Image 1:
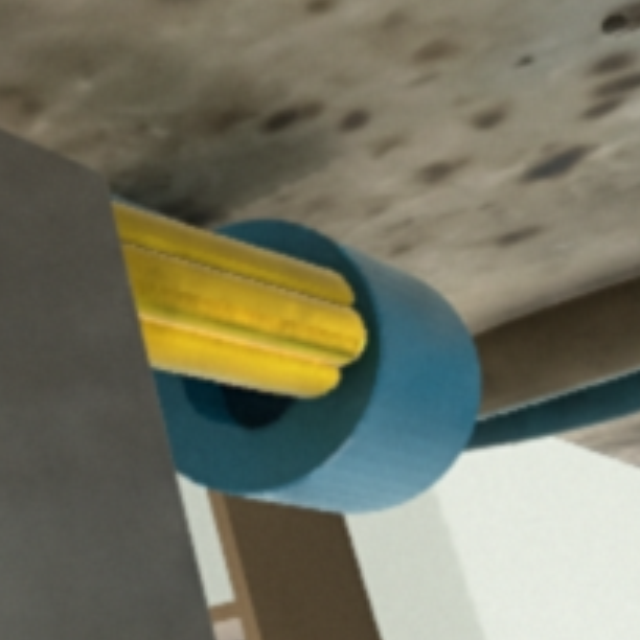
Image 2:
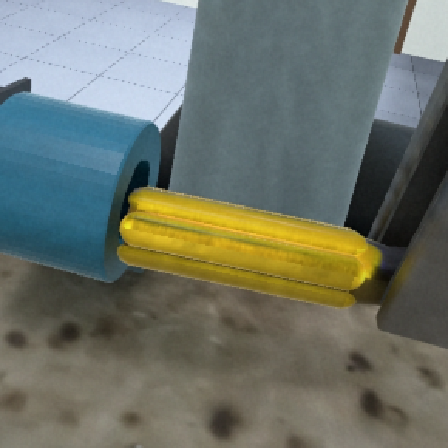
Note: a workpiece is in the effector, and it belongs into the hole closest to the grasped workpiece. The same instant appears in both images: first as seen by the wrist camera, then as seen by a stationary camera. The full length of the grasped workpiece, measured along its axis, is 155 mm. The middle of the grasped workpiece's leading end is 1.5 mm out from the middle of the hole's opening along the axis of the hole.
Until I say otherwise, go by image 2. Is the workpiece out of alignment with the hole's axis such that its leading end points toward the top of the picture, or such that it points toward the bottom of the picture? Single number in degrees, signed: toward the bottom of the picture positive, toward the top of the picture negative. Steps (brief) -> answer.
Leading end at (126,222)
50 mm back along its center line: (359,271)
If it were straight, that would be at (362,283)
The difference has a component of 10.1 px toward the top of the picture
At about 4.94 px/mm, that's 10.1 / 4.94 = 2.0 mm
Its back end leans asin(2.0 / 50) = 2° that way, so its leading end points toward the bottom of the picture
Answer: 2
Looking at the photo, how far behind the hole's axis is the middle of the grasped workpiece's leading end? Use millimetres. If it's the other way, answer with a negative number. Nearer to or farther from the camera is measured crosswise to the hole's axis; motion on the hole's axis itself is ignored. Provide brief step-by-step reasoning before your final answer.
Image 2: leading end at (126,222), hole at (135,201)
Image 1: leading end at (311,335), hole at (243,353)
Let g be the gap along the axis, d the offset away from image 2's camera, and s the offset downward in image 2
s ≈ 4.7 mm
In image 2 it looks -0.7 mm out along the axis: 0.97 g + 0.24 d = -0.7
In image 1 it looks -7.1 mm out along the axis: 0.51 g + 0.86 d + 0.01 s = -7.1
Solving: g = 1.6 mm, d = -9.2 mm
Answer: -9.2
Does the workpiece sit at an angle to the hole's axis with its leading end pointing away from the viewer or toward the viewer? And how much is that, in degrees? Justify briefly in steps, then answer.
Leading end at (126,222)
50 mm back along its center line: (359,271)
If it were straight, that would be at (362,283)
The difference has a component of 4.0 px away from the viewer
At about 0.75 px/mm, that's 4.0 / 0.75 = 5.3 mm
Its back end leans asin(5.3 / 50) = 6° that way, so its leading end points toward the viewer
Answer: Toward, 6°
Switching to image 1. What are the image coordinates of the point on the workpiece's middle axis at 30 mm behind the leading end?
(155,293)
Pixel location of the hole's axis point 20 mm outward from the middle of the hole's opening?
(158,327)
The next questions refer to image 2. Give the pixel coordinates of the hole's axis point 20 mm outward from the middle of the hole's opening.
(220,223)
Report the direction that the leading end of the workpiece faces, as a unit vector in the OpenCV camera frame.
[-0.98, -0.21, 0.00]
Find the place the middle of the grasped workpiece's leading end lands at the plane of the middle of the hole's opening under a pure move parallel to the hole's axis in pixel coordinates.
(119,220)
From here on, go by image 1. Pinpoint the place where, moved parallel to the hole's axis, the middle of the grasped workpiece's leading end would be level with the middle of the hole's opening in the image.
(317,337)
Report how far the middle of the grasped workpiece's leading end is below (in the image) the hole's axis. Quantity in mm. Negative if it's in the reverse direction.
-5.1
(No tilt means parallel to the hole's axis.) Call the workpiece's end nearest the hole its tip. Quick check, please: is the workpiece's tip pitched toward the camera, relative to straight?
Yes
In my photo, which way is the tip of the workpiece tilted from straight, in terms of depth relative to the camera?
Toward the camera
